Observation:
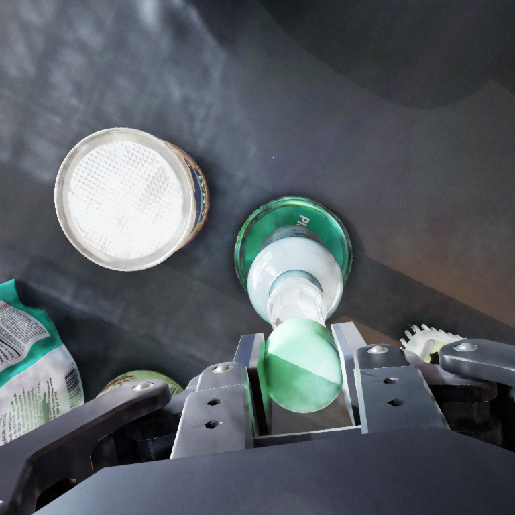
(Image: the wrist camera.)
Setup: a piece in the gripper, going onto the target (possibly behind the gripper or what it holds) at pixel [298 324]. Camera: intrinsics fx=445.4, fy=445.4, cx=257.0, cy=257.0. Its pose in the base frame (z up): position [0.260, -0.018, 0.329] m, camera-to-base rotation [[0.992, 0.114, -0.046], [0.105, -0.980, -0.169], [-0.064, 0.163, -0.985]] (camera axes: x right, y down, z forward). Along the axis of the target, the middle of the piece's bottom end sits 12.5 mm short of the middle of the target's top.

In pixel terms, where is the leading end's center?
[301, 352]
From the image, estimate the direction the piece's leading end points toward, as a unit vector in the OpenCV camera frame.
[0.07, -0.08, 0.99]
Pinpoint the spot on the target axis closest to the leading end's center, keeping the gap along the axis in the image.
[299, 335]
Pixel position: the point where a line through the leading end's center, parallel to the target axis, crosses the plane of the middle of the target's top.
[299, 340]
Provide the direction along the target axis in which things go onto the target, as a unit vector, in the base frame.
[0.00, 0.00, -1.00]
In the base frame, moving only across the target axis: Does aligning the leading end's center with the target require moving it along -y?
no
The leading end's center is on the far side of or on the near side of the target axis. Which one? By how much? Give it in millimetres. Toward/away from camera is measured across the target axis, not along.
6 mm to the far side
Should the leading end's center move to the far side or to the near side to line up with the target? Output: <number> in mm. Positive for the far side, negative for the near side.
-6
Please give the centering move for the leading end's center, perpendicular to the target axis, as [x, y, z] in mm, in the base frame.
[-1.4, 5.9, 0.0]
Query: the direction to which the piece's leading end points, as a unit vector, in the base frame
[0.01, -0.09, -1.00]
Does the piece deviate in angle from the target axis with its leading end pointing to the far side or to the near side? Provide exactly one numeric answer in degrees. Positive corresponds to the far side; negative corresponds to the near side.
5
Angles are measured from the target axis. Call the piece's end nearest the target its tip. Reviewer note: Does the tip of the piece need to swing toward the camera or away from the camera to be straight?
The tip needs to swing 5° toward the camera.
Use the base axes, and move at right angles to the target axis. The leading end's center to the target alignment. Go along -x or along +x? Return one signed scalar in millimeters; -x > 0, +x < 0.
1
